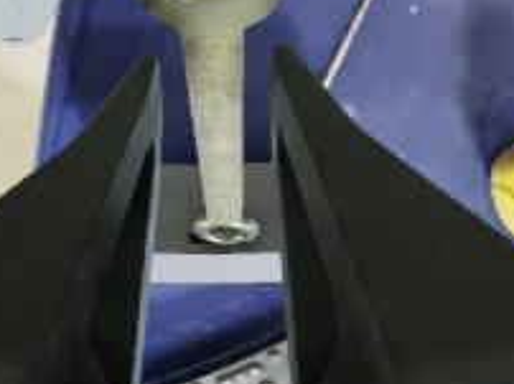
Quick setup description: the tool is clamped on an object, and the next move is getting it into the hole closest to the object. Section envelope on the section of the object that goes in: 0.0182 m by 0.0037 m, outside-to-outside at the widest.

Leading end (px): (226, 239)
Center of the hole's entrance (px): (219, 237)
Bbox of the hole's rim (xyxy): [187, 230, 252, 244]
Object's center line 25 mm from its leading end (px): (224, 208)
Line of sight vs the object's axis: 20°
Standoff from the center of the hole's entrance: 2.4 mm
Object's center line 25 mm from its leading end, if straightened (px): (224, 195)
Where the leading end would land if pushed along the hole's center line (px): (226, 243)
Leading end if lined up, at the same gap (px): (219, 233)
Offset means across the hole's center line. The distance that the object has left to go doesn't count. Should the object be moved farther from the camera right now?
Yes
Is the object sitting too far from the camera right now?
No
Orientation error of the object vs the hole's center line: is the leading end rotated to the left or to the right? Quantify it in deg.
1° right
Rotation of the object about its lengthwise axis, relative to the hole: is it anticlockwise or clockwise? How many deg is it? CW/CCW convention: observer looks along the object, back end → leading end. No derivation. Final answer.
2° clockwise
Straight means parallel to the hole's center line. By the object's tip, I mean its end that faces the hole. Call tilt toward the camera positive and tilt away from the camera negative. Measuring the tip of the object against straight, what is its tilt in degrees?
-10°
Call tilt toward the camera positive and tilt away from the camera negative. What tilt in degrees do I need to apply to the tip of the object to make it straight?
+10°
